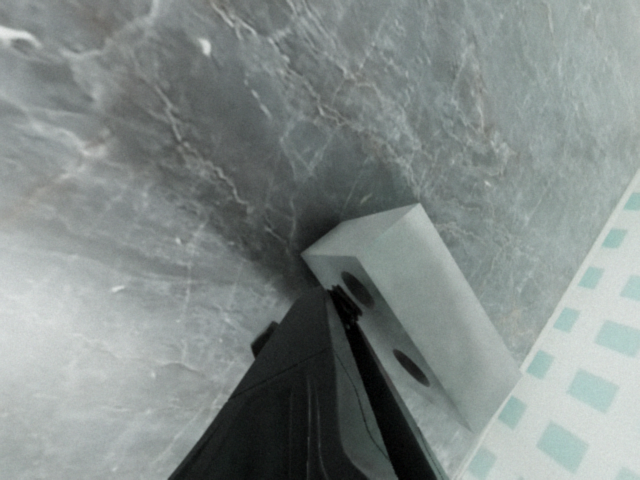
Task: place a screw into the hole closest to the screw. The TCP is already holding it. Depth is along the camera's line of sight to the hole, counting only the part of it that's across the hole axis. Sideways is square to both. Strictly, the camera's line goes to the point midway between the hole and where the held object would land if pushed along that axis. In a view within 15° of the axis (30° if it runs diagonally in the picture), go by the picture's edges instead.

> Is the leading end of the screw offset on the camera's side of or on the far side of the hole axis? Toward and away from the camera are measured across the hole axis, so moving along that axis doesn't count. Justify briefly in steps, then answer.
Leading end at [350, 298], hole at [357, 290]
Gap along the axis ≈ 2.8 mm
Pushed straight in, it lands at [356, 292]
Its miss has a component of 1.9 px away from the camera
Scale that way ≈ 0.86 px/mm
Offset = 1.9 / 0.86 = 2.2 mm
So: far side

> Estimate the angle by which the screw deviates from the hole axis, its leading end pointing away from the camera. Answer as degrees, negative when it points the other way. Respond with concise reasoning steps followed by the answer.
If it were straight, the screw would be seen about 76° from end-on
It's seen about 91° from end-on
Its back end leans 91 - 76 = 15° away from the camera, so its leading end points towards the camera
So: -15

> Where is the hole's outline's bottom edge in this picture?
[374, 309]

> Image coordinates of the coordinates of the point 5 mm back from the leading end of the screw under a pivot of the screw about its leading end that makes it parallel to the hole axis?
[339, 308]

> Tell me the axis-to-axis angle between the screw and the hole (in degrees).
15
